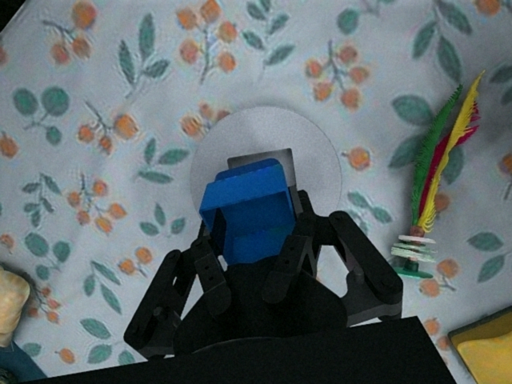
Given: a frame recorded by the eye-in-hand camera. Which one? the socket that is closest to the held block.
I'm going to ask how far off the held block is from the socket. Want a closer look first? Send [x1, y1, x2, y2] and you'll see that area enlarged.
[170, 90, 350, 270]
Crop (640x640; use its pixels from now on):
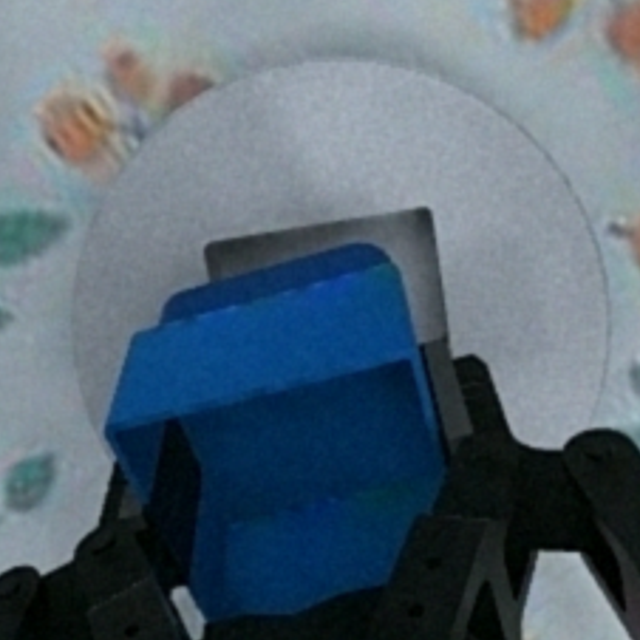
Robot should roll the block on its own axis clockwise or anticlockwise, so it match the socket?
clockwise
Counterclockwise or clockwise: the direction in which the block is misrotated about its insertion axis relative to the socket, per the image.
counterclockwise
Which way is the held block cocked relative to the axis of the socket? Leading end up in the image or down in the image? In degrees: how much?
up, 22 deg
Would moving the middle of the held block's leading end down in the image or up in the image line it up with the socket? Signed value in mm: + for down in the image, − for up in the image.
-4.8
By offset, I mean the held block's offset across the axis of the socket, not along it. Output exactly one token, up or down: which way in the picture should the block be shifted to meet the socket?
up
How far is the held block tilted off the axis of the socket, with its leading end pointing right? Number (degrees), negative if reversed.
-6
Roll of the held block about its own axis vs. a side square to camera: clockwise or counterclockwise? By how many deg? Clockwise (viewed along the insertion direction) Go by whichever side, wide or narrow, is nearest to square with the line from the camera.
counterclockwise, 16 deg
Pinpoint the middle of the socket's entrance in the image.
[333, 339]
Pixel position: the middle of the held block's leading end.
[300, 366]
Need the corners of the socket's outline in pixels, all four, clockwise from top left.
[202, 243], [431, 204], [463, 432], [243, 463]
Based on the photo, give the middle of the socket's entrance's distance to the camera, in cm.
23.2 cm
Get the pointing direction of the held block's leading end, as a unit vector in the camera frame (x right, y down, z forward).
[-0.02, -0.53, 0.85]
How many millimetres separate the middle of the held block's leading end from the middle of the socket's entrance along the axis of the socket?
Hard to tell from nearly end-on: about 8 to 33 mm. A side view would help.
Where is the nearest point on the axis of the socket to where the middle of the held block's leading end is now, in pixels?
[329, 348]
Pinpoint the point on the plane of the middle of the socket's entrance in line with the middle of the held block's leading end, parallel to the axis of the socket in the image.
[306, 356]
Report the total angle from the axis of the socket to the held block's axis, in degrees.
23 deg
